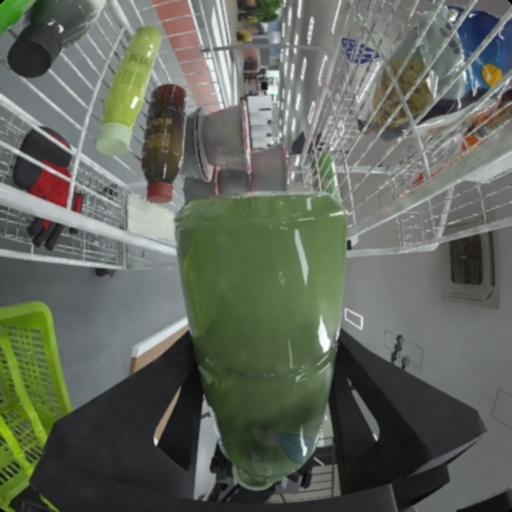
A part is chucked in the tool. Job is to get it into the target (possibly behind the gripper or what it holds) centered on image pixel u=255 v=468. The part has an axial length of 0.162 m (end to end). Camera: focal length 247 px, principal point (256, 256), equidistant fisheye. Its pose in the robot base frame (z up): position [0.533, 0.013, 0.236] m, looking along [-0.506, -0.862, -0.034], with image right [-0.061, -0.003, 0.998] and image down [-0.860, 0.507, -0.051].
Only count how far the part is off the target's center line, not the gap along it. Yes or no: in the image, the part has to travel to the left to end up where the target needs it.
Yes
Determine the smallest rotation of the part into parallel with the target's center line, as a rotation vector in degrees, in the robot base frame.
[0, 0, 14]
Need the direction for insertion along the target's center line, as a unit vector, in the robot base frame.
[-1.00, 0.00, 0.00]
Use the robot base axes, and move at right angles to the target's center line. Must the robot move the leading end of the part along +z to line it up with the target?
No
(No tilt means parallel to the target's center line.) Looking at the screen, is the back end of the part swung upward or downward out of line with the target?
upward
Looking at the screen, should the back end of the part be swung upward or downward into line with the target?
downward
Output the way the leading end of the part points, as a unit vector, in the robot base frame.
[-0.97, 0.25, -0.01]
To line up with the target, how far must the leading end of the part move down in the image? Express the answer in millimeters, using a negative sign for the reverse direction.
-0.1
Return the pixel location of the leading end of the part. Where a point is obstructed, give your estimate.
(269, 466)
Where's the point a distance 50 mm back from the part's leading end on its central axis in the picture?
(268, 428)
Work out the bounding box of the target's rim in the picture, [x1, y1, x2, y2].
[235, 450, 276, 486]
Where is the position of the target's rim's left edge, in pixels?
(234, 468)
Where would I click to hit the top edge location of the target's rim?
(255, 450)
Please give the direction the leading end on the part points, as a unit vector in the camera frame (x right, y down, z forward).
[0.05, 0.96, 0.28]
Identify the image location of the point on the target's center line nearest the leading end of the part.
(255, 466)
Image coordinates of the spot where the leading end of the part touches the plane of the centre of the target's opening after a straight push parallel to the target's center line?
(269, 468)
